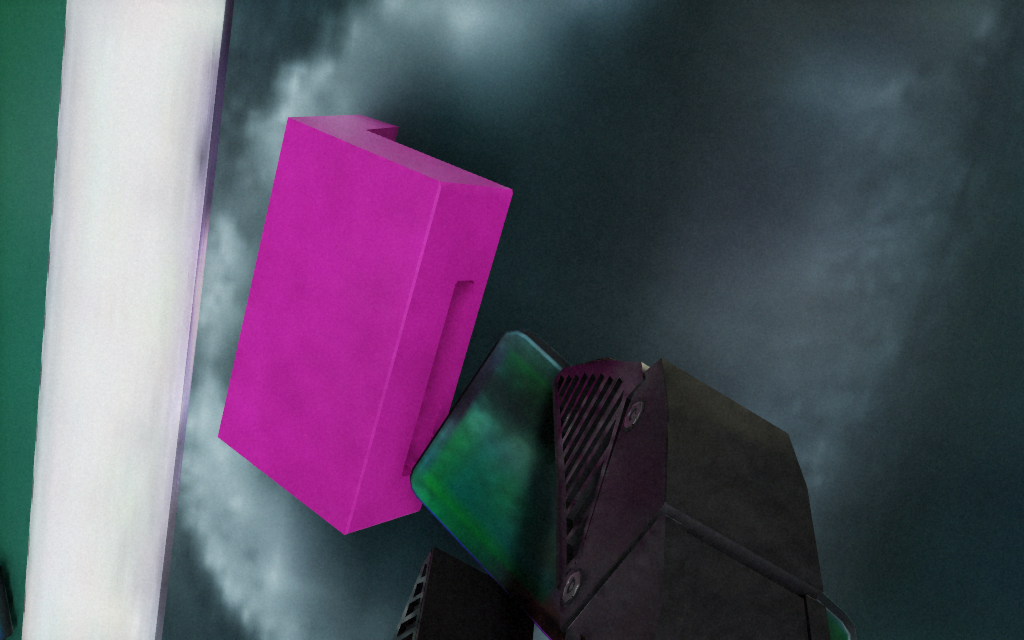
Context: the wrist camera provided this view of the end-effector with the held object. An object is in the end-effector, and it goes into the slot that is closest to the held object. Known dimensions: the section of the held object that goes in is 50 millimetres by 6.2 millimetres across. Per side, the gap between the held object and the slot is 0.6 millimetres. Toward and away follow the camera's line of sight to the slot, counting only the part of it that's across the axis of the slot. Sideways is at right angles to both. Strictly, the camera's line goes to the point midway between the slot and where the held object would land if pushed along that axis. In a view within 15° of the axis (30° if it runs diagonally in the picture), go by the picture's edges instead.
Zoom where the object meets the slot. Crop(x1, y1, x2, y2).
crop(300, 160, 720, 580)
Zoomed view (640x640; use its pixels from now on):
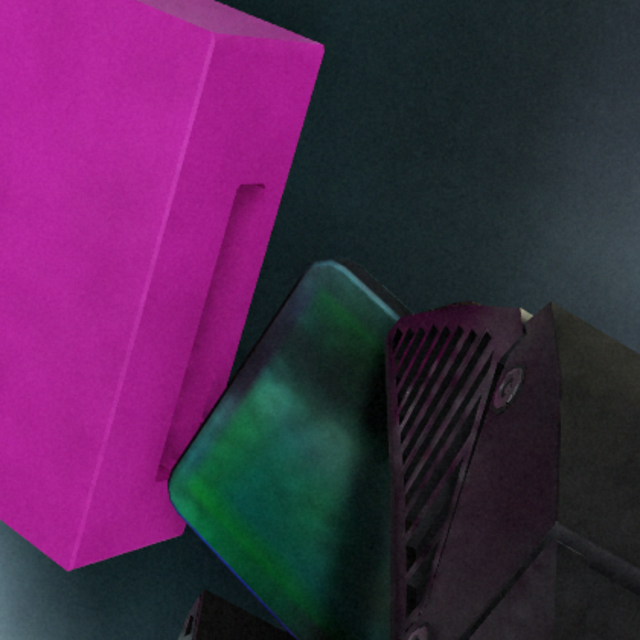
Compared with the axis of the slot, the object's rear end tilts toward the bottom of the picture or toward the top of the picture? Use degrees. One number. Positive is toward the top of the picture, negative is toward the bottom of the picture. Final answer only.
-13
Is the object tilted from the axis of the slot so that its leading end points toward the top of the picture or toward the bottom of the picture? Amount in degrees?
13 degrees up
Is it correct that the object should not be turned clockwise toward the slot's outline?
Yes
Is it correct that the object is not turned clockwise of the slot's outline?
No
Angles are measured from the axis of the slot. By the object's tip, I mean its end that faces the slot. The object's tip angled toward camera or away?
toward
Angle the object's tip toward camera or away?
away
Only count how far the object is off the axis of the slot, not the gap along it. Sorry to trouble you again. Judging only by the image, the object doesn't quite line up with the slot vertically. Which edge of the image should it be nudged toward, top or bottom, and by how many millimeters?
Top, 2.0 mm
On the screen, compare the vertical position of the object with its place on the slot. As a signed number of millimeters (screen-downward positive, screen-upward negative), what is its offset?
+2.0 mm
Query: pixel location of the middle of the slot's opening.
[210, 335]
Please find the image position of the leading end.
[244, 371]
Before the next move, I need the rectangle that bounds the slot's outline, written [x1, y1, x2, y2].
[153, 183, 269, 483]
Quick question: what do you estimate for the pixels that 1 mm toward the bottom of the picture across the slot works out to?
6.4
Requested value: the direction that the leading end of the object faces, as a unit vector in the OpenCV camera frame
[-0.69, -0.62, 0.37]
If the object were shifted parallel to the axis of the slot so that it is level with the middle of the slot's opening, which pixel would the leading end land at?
[202, 346]
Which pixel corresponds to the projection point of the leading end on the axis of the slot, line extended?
[252, 360]
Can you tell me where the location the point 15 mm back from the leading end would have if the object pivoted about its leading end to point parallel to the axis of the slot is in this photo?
[318, 414]
